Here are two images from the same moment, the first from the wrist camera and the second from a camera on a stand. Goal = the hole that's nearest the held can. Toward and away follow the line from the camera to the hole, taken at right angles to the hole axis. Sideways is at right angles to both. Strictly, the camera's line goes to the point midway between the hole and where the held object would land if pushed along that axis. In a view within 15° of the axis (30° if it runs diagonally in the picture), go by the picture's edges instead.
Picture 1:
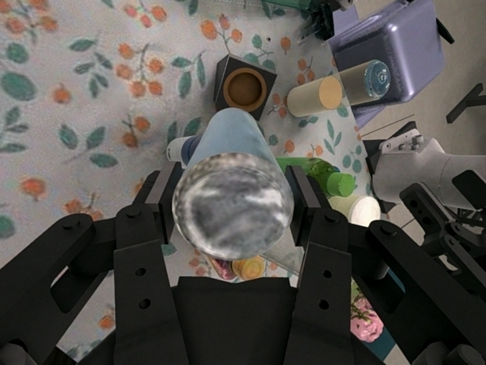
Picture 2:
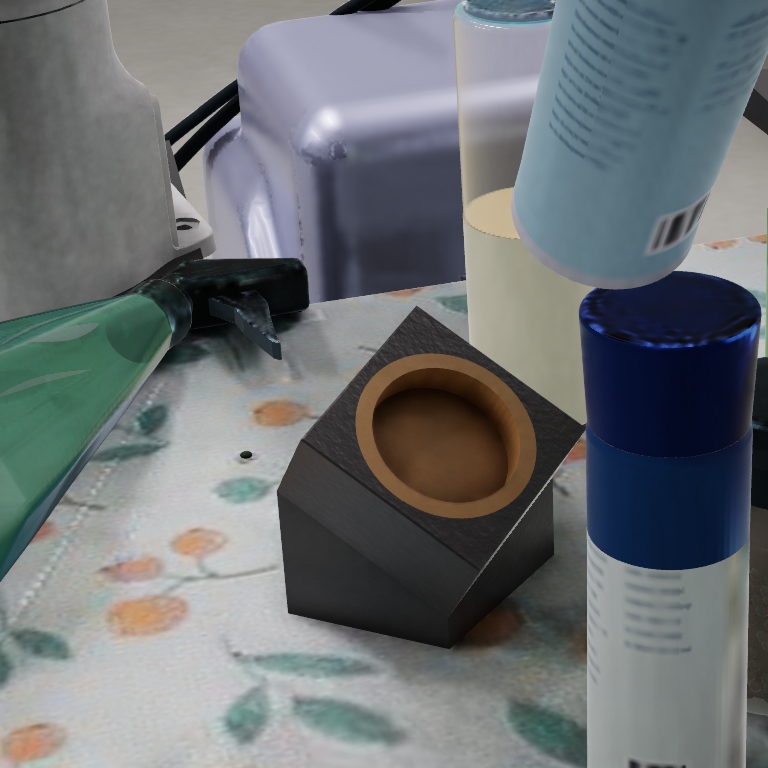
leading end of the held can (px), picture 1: (232, 134)
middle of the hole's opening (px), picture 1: (244, 91)
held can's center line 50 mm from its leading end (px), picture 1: (233, 149)
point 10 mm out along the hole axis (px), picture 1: (245, 92)
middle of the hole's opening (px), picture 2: (446, 434)
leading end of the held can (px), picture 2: (603, 215)
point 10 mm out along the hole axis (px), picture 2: (455, 419)
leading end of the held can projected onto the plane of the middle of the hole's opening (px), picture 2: (441, 482)
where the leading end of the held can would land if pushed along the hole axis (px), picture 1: (232, 93)

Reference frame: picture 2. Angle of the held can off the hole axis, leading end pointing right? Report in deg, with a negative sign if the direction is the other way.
9

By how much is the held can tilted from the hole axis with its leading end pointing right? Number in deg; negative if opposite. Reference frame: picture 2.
9

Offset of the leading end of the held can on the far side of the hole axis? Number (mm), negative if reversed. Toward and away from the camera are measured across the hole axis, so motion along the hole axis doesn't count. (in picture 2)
-18
